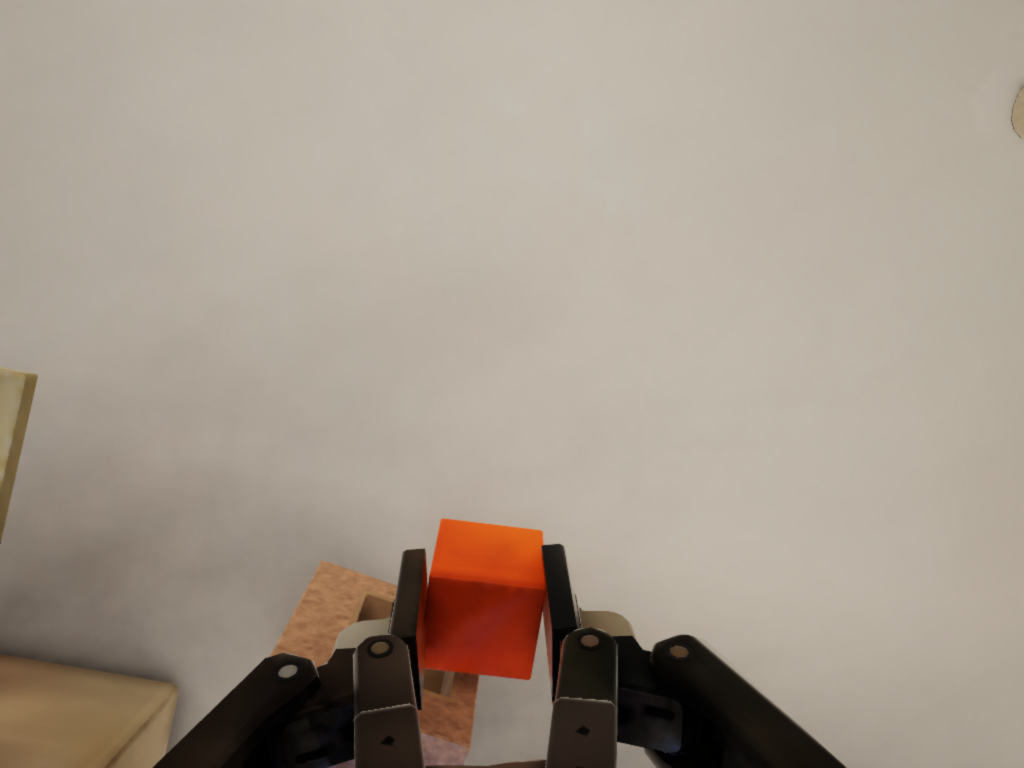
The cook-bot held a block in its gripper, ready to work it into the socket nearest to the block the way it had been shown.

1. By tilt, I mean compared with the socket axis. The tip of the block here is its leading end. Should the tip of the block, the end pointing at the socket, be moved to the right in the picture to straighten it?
No
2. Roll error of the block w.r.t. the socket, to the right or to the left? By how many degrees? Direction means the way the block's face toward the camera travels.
2° right
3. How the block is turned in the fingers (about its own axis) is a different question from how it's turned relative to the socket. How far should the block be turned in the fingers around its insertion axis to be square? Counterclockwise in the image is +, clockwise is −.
3°
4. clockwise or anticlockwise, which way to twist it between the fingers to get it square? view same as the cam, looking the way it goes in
anticlockwise
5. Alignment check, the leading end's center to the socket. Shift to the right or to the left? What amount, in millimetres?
18.9 mm left
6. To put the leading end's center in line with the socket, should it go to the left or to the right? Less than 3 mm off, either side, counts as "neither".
Left
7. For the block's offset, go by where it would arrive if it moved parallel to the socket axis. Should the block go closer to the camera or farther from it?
Farther
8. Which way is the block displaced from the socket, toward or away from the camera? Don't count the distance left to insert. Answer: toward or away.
toward
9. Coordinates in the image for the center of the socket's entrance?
(405, 642)
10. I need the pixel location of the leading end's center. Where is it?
(477, 639)
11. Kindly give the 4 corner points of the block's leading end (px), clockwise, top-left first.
(430, 601), (529, 613), (530, 682), (418, 669)
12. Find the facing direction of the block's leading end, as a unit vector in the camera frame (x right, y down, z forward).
[-0.13, 0.94, 0.32]
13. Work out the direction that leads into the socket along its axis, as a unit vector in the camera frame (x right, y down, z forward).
[-0.35, 0.89, 0.31]
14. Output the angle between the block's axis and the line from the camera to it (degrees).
52
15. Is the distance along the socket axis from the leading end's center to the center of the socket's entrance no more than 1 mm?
No
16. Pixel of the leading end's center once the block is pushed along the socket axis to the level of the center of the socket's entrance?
(461, 678)
